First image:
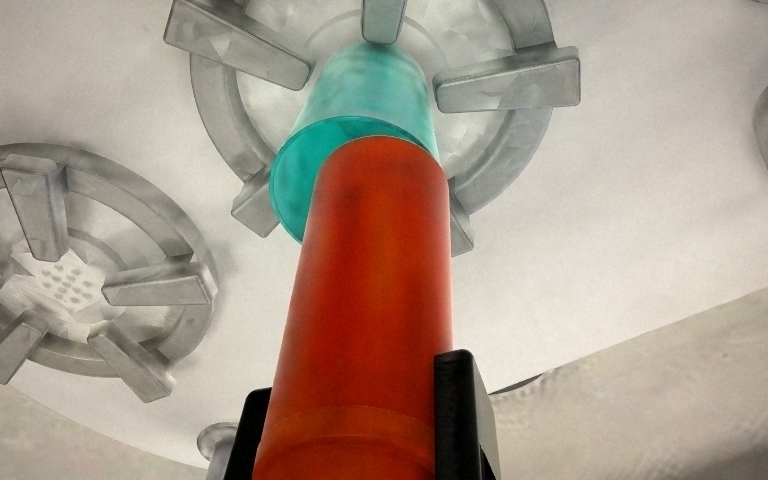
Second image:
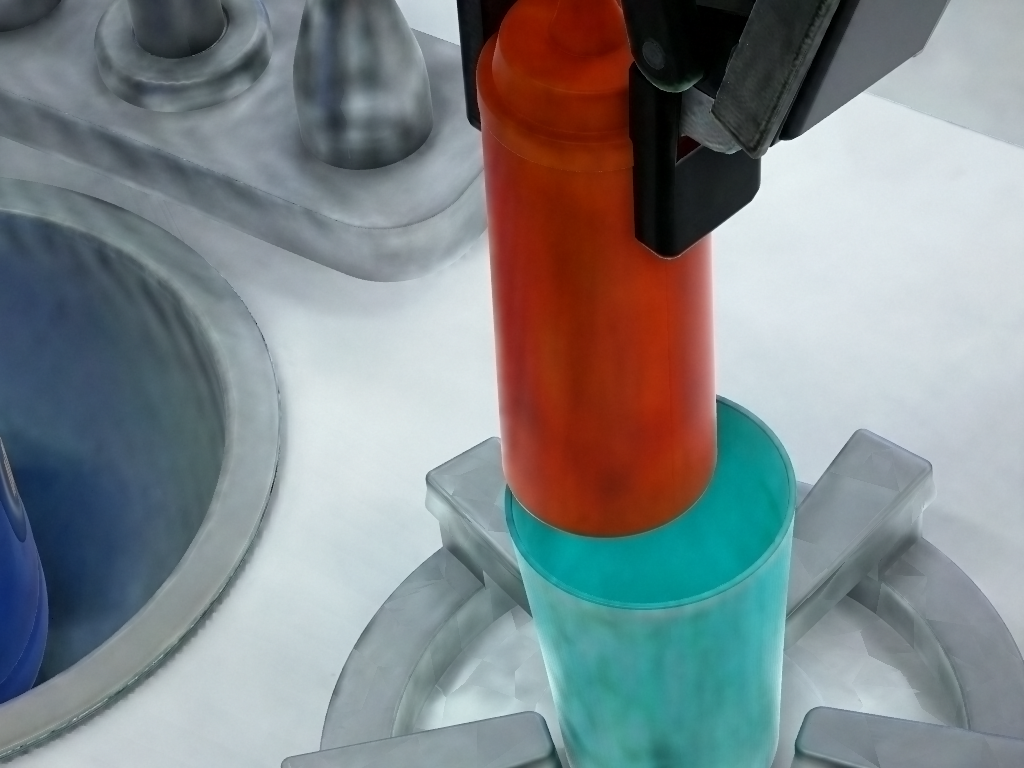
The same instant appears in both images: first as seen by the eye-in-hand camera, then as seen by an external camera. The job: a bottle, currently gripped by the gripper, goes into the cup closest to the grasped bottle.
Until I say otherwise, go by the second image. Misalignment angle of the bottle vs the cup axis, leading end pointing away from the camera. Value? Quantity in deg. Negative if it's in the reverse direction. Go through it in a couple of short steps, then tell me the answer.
Leading end at [609, 460]
50 mm back along its center line: [595, 249]
If it were straight, that would be at [590, 250]
The difference has a component of 1.0 px away from the camera
At about 4.57 px/mm, that's 1.0 / 4.57 = 0.2 mm
Its tail end leans asin(0.2 / 50) = 0° that way
Final answer: 0

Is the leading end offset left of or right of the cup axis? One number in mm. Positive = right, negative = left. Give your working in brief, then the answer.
Leading end at [609, 460], cup at [649, 493]
Gap along the axis ≈ 3.3 mm
Pushed straight in, it lands at [611, 473]
Its miss has a component of 37.0 px left
Scale that way ≈ 6.0 px/mm
Offset = 37.0 / 6.0 = 6.2 mm
Final answer: -6.2

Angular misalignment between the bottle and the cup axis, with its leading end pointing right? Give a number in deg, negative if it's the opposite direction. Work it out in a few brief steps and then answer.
Leading end at [609, 460]
50 mm back along its center line: [595, 249]
If it were straight, that would be at [590, 250]
The difference has a component of 5.2 px right
At about 6.41 px/mm, that's 5.2 / 6.41 = 0.8 mm
Its tail end leans asin(0.8 / 50) = 1° that way, so its leading end points left
Final answer: -1

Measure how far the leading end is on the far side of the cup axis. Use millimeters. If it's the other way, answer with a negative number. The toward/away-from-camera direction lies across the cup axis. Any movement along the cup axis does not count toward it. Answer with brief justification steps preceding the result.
The second image: leading end at [609, 460], cup at [649, 493]
The first image: leading end at [381, 192], cup at [356, 196]
Let g be the gap along the axis, d the offset away from the second image's camera, and s the offset to the right in the second image
s ≈ -6.2 mm
In the second image it looks 6.0 mm out along the axis: 0.65 g + 0.76 d + 0.01 s = 6.0
In the first image it looks 6.4 mm across the axis (right is positive): 0.98 d - 0.21 s = 6.4
Solving: g = 3.2 mm, d = 5.2 mm
Final answer: 5.2

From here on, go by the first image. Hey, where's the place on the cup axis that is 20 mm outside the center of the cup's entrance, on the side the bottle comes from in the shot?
[349, 240]

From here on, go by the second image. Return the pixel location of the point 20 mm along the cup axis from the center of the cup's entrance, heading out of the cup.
[643, 413]

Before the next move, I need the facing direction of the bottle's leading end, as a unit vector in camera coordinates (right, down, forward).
[0.07, 0.67, 0.74]

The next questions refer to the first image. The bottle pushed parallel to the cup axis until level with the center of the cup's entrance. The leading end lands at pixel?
[382, 185]

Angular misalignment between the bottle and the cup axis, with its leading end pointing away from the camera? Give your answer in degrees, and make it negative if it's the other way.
-1

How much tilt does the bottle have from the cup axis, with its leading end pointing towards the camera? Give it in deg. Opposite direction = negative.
1
